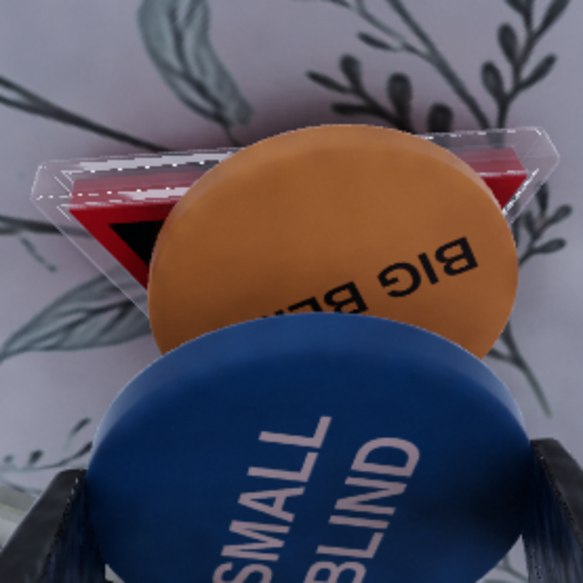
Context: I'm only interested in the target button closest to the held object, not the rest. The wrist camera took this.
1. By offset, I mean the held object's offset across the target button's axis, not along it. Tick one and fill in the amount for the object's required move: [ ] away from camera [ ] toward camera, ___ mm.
Toward camera, 4.1 mm

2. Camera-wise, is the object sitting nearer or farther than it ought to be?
farther

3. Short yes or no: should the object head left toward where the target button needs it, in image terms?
No

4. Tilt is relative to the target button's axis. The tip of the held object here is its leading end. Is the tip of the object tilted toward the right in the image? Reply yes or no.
yes

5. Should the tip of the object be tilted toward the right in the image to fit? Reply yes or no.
no

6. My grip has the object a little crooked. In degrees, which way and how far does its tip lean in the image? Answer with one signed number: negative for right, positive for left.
-3.5°
